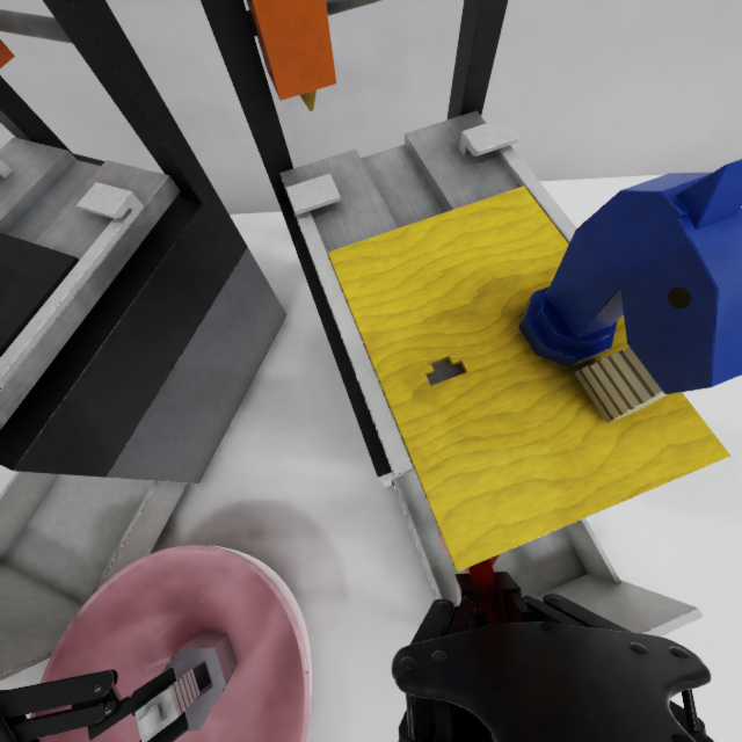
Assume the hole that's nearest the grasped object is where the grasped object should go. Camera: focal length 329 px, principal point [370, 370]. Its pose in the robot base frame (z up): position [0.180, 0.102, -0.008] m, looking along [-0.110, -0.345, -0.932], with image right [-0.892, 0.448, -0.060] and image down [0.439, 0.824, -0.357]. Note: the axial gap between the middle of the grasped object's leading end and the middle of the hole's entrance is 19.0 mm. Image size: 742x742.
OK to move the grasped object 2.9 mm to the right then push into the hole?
No. Tilt the grasped object's back end 3.8 deg to the right, pivoting on its leading end. Then make that move, and slide it straight in.
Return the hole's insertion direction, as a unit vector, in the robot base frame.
[0.38, 0.05, -0.92]
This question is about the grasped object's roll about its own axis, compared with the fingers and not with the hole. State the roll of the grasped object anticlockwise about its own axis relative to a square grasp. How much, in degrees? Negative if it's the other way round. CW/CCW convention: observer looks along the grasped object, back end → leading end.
1.4
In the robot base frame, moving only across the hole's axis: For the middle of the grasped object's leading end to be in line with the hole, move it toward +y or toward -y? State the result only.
+y
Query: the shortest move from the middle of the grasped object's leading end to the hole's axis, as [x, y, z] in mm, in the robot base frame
[-2.3, 1.6, -0.8]
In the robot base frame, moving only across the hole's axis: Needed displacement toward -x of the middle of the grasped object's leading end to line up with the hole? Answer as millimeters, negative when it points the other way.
2.3
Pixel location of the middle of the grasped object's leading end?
[175, 696]
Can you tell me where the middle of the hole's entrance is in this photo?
[188, 688]
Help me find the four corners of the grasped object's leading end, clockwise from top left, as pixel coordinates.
[149, 698], [192, 668], [200, 694], [157, 726]
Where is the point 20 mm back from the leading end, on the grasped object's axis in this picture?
[162, 709]
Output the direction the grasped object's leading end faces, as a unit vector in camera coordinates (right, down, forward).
[-0.20, 0.53, 0.83]
